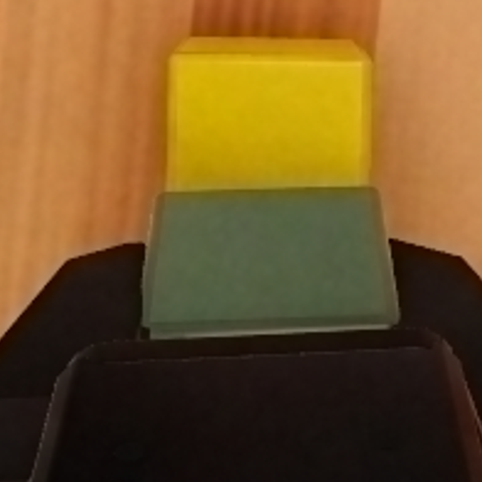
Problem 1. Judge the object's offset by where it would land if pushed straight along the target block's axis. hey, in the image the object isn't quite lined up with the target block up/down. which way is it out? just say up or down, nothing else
down
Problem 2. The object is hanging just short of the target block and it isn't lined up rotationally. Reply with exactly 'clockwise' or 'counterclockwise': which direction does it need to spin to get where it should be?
clockwise
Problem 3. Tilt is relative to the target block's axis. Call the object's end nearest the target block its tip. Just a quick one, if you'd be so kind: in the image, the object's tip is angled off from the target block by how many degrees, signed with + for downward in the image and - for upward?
-20°
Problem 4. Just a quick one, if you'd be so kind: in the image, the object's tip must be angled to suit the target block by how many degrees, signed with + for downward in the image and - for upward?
+20°
